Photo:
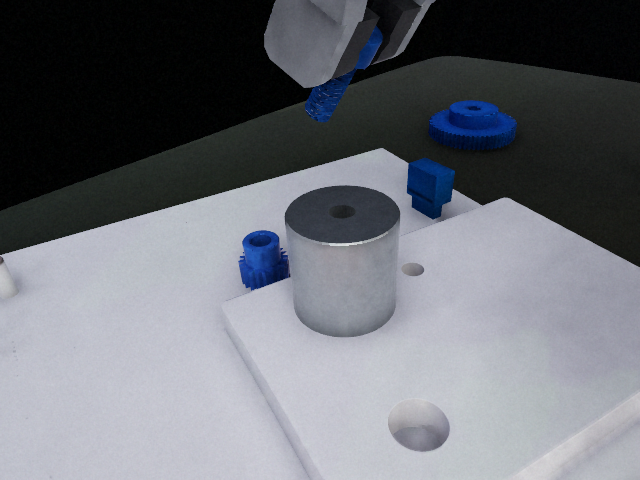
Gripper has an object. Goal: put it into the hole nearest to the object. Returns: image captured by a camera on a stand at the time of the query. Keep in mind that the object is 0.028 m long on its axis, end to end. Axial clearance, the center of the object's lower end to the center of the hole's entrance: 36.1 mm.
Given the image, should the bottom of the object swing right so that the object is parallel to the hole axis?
Yes
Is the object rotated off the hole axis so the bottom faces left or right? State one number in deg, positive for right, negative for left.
-25
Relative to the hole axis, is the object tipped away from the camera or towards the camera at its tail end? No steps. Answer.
Towards
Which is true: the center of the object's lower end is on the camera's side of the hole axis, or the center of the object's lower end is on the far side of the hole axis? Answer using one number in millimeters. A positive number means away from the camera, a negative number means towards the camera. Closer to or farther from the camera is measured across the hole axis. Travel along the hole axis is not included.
-5.3
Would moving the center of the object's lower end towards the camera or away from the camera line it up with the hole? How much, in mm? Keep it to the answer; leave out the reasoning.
Away, 5.3 mm
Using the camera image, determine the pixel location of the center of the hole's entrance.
[342, 211]
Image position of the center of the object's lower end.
[316, 112]
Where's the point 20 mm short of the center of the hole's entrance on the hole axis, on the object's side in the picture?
[340, 156]
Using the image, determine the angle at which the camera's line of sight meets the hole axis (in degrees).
59°
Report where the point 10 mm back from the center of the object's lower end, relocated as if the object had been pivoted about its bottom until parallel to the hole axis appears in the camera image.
[315, 76]
